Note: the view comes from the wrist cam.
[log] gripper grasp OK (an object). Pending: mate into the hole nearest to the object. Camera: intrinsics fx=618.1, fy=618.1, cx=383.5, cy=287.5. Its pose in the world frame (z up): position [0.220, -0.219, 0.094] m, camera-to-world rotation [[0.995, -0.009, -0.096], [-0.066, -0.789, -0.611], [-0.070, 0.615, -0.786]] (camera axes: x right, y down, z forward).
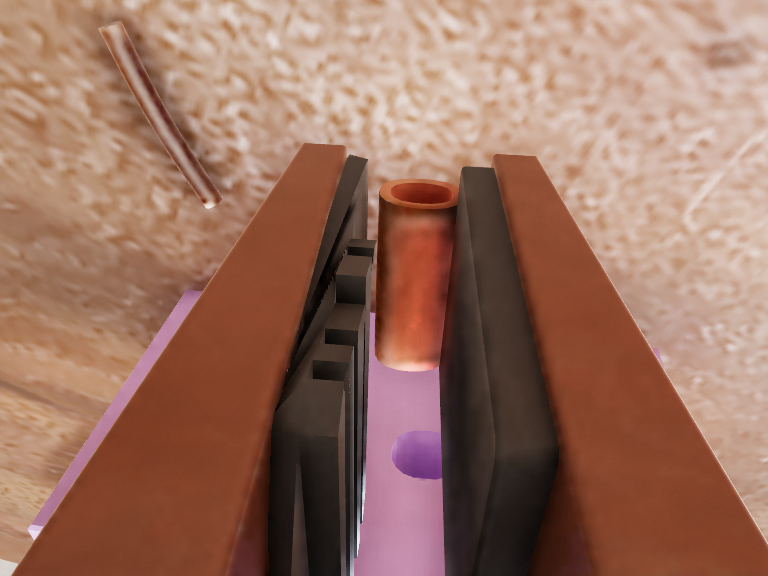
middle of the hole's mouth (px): (425, 454)
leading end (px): (410, 351)
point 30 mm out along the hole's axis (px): (443, 300)
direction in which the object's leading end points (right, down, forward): [-0.03, 0.83, 0.55]
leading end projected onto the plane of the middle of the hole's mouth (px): (400, 479)
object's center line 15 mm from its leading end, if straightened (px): (418, 247)
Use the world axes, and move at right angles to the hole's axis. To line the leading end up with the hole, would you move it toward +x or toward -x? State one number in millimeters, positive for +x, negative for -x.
4
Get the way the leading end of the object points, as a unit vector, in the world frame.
[-0.09, -0.99, 0.08]
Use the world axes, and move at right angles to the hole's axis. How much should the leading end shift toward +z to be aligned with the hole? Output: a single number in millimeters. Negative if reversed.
-5
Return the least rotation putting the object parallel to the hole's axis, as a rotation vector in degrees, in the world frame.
[5, 0, 0]
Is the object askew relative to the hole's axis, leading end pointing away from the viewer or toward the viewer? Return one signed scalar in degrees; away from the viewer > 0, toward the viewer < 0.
-5
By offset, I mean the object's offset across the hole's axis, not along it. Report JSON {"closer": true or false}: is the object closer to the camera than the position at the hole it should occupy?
{"closer": true}
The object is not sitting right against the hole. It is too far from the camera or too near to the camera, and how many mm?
Too near to the camera, by 5 mm.
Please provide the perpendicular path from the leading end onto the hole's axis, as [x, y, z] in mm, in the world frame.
[3.6, -0.4, -4.8]
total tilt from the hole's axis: 5 degrees
